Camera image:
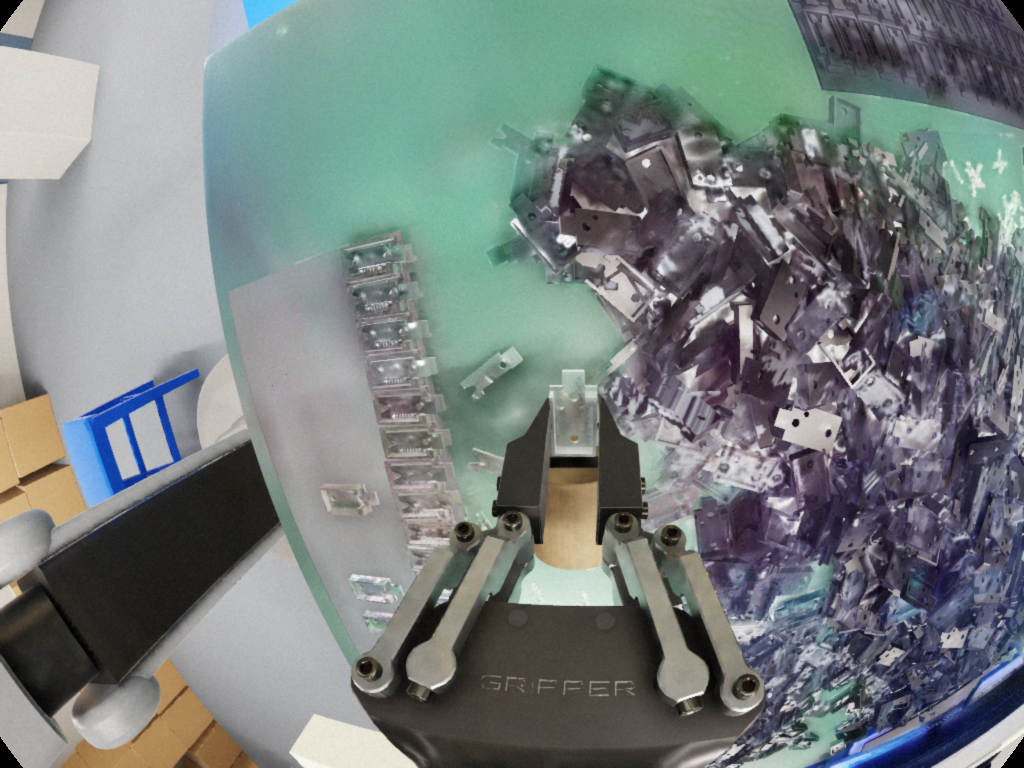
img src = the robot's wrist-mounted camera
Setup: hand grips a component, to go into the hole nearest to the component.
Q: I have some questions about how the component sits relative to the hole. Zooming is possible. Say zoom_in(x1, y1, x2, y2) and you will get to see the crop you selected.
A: zoom_in(500, 340, 670, 510)
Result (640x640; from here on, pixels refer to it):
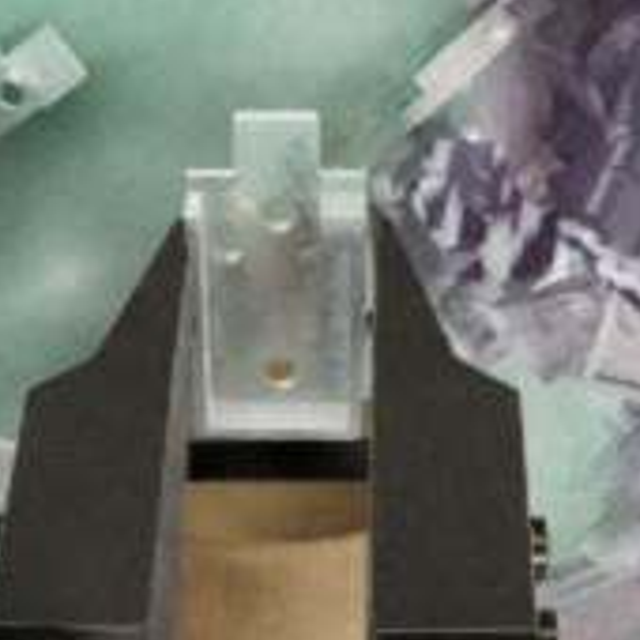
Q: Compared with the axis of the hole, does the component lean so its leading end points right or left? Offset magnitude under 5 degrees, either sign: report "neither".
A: neither
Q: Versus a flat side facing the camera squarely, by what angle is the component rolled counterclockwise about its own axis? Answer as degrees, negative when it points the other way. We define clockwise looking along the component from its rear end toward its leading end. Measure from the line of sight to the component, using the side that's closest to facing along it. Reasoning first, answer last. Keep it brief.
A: Across its leading end, its midline runs from [197, 419] to [361, 422]
Square to the camera, that would run from [196, 422] to [361, 419]
So it's rolled about 3° clockwise
Answer: -3
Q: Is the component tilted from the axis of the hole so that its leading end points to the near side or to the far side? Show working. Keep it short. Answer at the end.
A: If it were straight, the component would be seen about 67° from end-on
It's seen about 50° from end-on
Its rear end leans 67 - 50 = 17° to the near side, so its leading end points to the far side
Answer: Far side
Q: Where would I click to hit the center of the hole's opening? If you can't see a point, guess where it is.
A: [282, 460]
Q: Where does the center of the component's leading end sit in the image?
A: [279, 421]
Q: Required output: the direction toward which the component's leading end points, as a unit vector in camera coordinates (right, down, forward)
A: [0.09, 0.86, 0.50]
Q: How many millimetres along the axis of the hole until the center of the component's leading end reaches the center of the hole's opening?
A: 4.5 mm
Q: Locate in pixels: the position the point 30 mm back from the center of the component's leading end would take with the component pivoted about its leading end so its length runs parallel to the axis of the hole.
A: [269, 162]
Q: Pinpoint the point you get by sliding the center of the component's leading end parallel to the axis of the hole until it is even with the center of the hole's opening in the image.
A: [280, 457]
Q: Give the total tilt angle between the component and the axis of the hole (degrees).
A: 16 degrees
